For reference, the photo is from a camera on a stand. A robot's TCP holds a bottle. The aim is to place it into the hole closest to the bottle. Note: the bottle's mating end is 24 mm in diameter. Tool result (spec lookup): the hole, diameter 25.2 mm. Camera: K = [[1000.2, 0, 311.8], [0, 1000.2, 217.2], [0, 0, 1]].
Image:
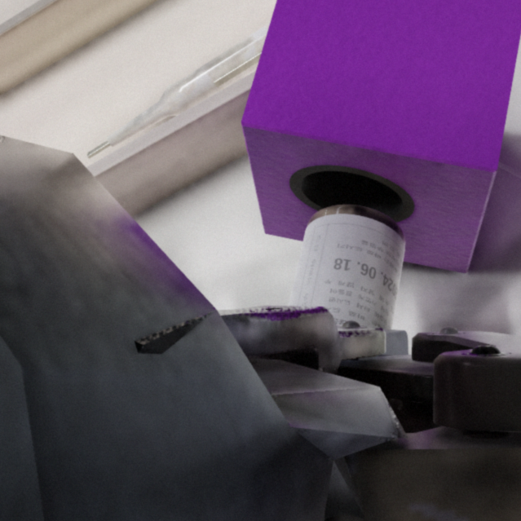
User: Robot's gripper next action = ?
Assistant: Swing the bottle's back end 10° away from the viewer, pivoting on its leading end. Shift the bottle 3.2 mm to the left and 1.2 mm toward the viewer. Then slide it straight in.
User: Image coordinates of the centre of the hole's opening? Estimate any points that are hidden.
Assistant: [351, 196]
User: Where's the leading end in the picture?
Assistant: [357, 229]
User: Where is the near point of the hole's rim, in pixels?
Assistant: [356, 173]
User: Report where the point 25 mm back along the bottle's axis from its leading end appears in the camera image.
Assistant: [338, 321]
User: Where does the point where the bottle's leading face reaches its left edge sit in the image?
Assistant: [309, 219]
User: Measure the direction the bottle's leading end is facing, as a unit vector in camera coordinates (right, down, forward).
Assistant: [0.19, -0.82, 0.53]
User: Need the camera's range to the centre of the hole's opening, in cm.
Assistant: 24.2 cm
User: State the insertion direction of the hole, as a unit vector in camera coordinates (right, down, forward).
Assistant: [0.22, -0.89, 0.39]
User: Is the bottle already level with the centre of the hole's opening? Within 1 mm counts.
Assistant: No
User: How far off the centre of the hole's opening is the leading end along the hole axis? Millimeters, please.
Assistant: 7.6 mm
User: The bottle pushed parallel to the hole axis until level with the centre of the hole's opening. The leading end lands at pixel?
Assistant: [363, 201]
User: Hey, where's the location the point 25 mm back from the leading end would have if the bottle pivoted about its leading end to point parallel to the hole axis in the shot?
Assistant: [334, 327]
